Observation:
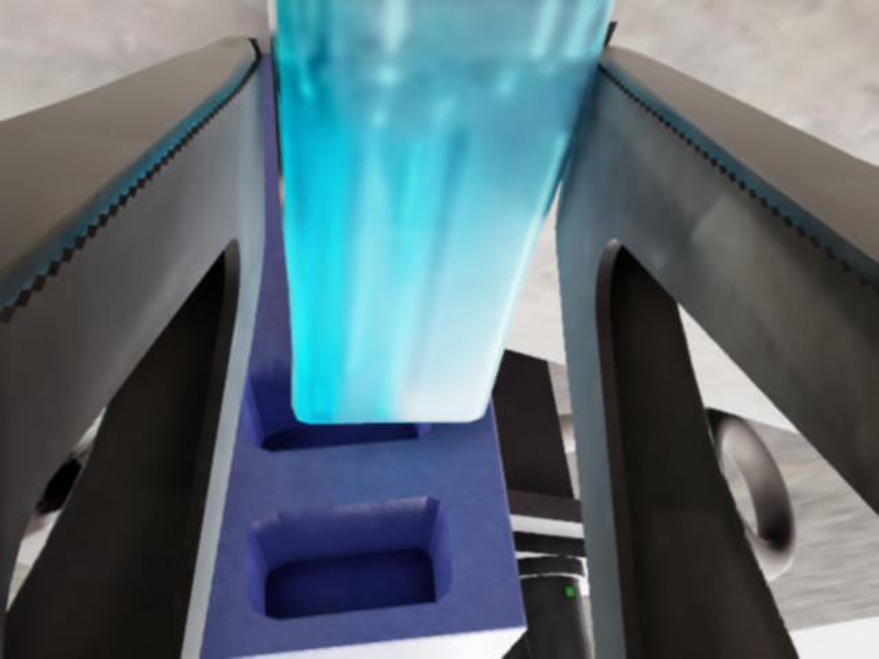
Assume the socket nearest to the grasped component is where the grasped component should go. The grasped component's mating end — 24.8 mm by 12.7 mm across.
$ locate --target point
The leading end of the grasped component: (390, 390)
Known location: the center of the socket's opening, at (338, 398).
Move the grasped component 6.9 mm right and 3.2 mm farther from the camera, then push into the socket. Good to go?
No. That move goes the wrong way. Tilt the grasped component's back end 6° closer to the camera, pivoting on its leading end. Turn it 3° counterclockwise, as seen from its back end. Move the grasped component 6.9 mm left and 3.2 mm farther from the camera. Then guide it straight in.
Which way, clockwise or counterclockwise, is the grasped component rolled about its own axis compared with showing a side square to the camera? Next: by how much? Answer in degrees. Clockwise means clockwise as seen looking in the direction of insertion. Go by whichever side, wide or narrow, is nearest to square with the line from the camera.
counterclockwise, 6°
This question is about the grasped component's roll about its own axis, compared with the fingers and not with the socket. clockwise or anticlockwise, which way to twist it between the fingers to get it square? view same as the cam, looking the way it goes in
clockwise
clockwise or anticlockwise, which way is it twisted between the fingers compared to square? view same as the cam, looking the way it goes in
anticlockwise
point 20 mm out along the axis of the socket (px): (334, 332)
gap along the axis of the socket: 10.3 mm
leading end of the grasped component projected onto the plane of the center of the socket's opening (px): (388, 420)
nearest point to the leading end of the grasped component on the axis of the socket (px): (336, 366)
